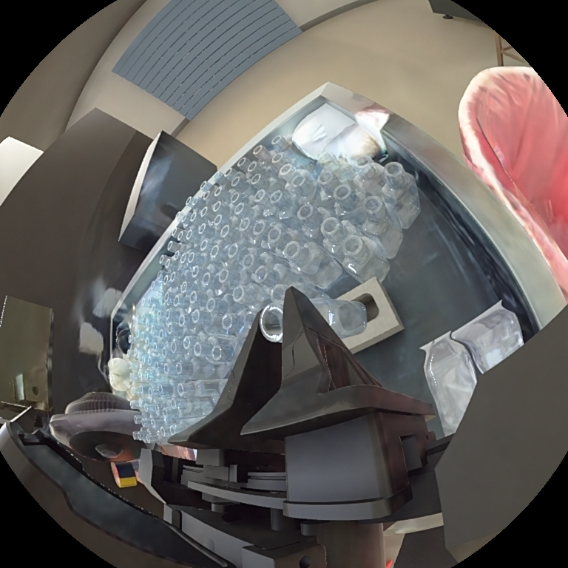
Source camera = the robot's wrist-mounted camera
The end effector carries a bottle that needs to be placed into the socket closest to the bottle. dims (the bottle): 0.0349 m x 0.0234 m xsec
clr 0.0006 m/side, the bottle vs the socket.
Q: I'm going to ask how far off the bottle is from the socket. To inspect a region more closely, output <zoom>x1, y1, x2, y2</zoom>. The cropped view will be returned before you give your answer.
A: <zoom>220, 230, 420, 430</zoom>
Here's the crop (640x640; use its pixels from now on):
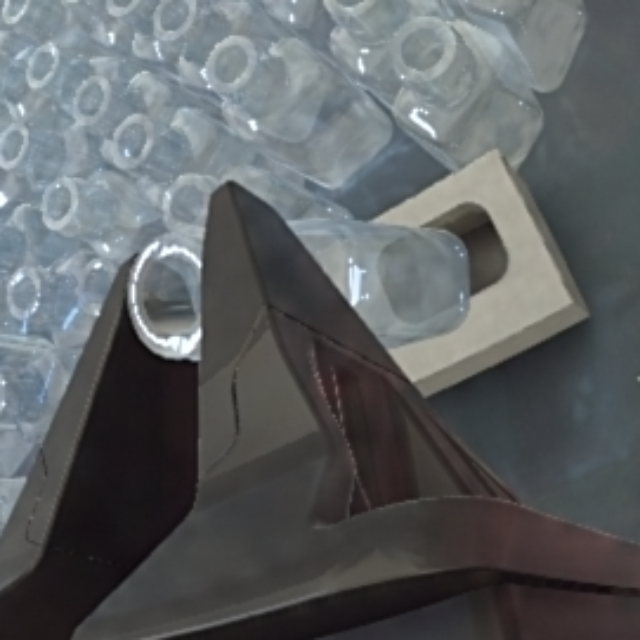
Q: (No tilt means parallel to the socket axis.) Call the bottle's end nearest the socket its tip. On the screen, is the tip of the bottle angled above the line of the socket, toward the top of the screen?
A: Yes
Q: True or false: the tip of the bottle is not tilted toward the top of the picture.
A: False
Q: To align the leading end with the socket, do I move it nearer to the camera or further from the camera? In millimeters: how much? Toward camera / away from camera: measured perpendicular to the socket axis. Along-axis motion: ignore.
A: 3.2 mm further
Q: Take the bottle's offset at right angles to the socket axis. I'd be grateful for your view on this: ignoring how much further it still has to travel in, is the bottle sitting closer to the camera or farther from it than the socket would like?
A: closer
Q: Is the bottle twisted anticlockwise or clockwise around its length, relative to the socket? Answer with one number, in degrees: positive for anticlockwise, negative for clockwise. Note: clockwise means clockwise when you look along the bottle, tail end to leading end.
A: -25.6
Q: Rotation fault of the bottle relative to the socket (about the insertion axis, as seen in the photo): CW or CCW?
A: CW
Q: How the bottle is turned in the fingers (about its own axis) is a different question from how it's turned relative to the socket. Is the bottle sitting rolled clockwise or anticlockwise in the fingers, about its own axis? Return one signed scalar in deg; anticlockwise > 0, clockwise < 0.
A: -28.8
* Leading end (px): (402, 283)
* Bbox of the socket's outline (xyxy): [376, 203, 509, 323]
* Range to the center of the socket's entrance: 20.2 cm
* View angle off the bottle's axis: 23.4°
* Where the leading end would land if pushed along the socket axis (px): (440, 295)
